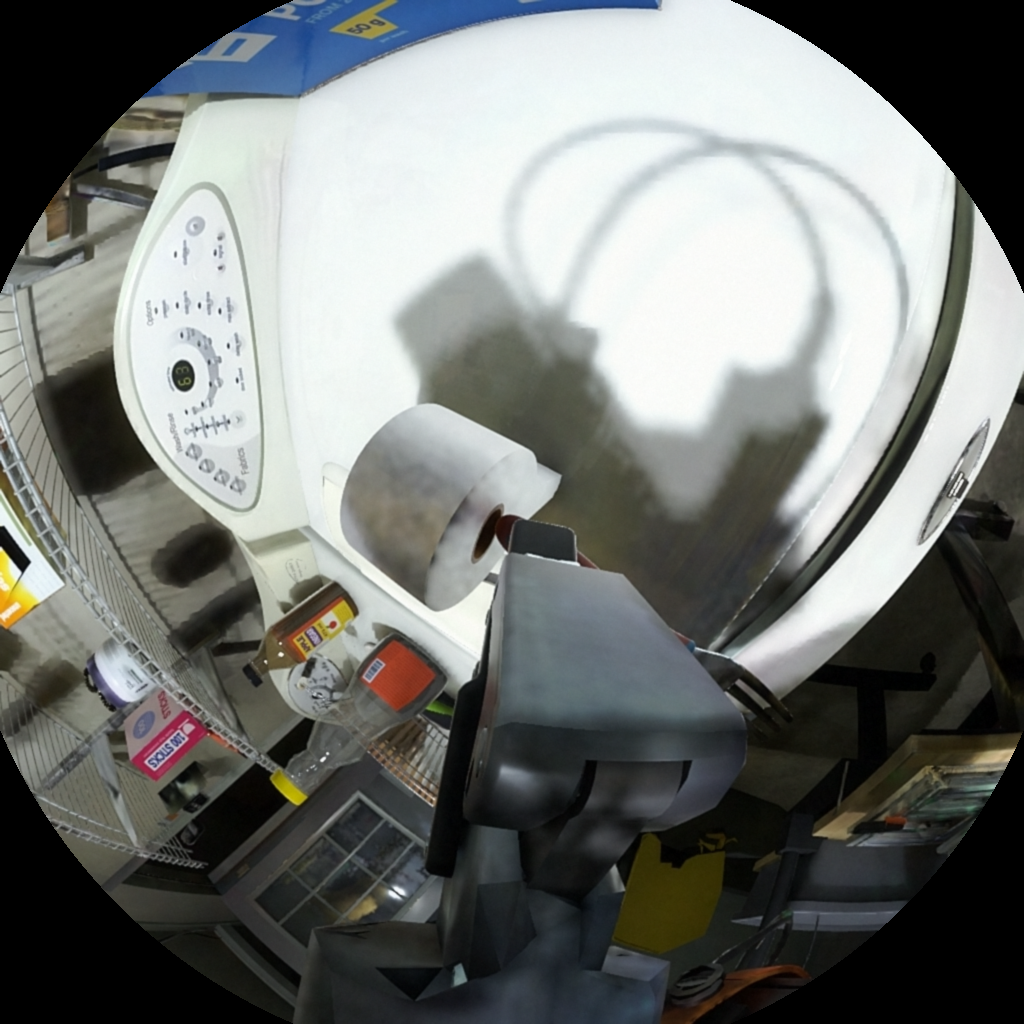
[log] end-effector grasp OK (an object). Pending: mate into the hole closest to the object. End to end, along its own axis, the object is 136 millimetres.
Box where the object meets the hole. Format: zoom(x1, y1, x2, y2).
zoom(430, 460, 580, 610)
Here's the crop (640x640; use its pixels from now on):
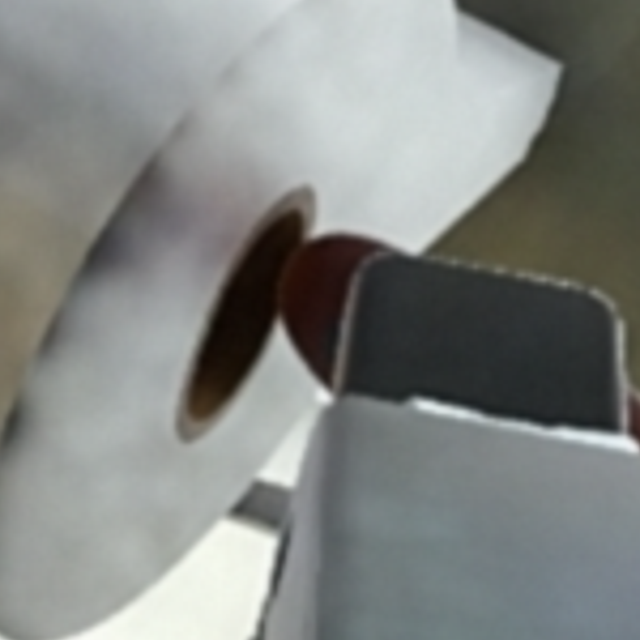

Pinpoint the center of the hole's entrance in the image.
(245, 318)

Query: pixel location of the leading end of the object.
(288, 264)

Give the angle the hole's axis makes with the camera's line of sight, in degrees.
72 deg

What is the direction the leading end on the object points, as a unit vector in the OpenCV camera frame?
[-0.75, -0.54, 0.37]

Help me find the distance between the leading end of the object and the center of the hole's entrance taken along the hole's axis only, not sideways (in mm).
2 mm

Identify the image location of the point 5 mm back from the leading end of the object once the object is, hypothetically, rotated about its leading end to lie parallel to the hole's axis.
(333, 291)

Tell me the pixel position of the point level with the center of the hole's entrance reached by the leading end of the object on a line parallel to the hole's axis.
(273, 255)

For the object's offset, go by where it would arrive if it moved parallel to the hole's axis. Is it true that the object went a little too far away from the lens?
No

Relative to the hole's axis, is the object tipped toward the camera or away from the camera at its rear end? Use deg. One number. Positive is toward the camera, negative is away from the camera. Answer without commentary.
5

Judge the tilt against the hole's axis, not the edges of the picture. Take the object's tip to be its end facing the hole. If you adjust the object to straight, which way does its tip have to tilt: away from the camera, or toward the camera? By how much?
Toward the camera, 5 degrees

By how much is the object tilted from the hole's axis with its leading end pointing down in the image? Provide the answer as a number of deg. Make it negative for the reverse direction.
-5

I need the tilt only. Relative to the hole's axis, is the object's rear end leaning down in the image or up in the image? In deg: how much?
down, 5 deg

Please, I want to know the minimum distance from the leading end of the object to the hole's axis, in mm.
7 mm
